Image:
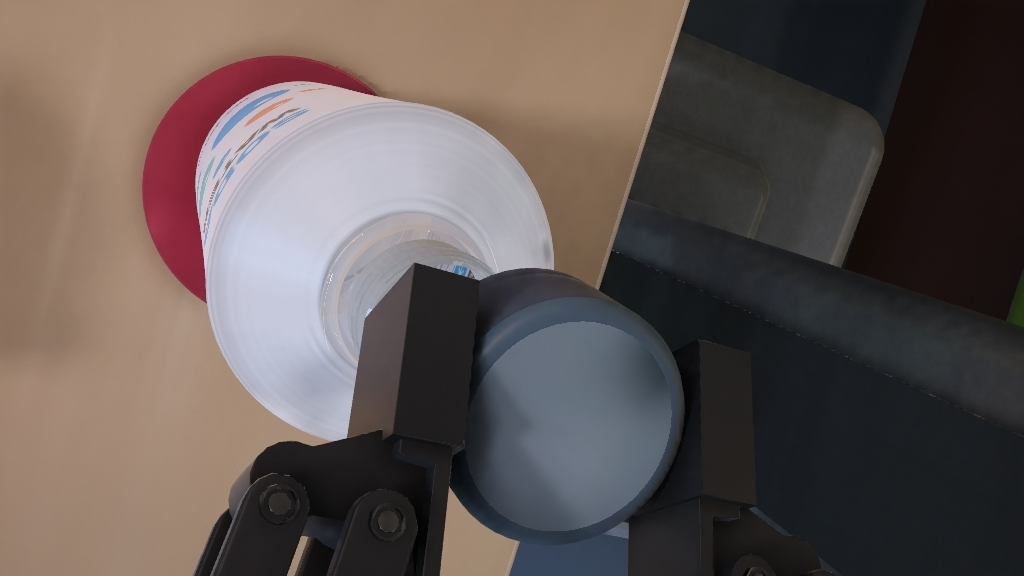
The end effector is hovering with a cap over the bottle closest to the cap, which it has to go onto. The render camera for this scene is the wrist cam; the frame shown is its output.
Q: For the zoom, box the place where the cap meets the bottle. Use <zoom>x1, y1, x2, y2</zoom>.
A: <zoom>320, 120, 750, 550</zoom>
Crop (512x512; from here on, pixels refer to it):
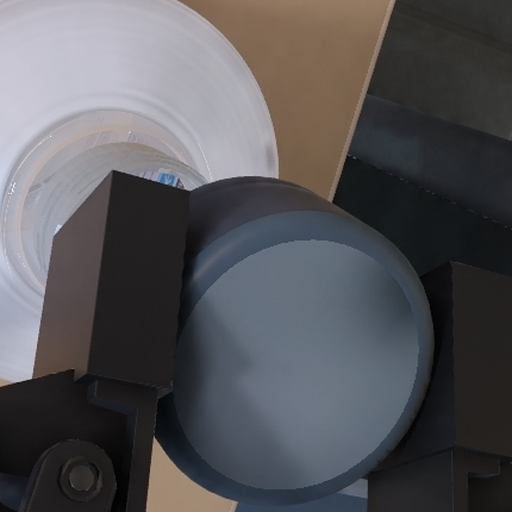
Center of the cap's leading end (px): (241, 312)
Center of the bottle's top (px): (146, 256)
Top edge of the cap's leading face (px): (241, 175)
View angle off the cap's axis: 26°
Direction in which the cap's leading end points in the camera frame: [-0.30, -0.21, 0.93]
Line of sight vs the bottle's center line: 21°
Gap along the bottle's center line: 24.9 mm
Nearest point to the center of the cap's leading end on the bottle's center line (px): (203, 317)
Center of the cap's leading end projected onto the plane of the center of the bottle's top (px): (179, 252)
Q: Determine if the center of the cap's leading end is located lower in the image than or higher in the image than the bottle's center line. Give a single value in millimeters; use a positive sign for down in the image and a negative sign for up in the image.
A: -0.1
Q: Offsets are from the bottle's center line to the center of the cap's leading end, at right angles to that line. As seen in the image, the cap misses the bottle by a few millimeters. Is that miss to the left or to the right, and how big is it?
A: To the right, 4.5 mm
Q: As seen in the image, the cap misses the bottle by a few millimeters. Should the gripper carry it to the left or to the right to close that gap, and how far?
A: To the left, 4.5 mm
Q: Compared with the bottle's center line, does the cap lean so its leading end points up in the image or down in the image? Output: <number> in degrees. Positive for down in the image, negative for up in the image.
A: +1
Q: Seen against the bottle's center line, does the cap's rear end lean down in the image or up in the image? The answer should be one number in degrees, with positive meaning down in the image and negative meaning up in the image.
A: -1
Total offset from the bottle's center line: 4.5 mm
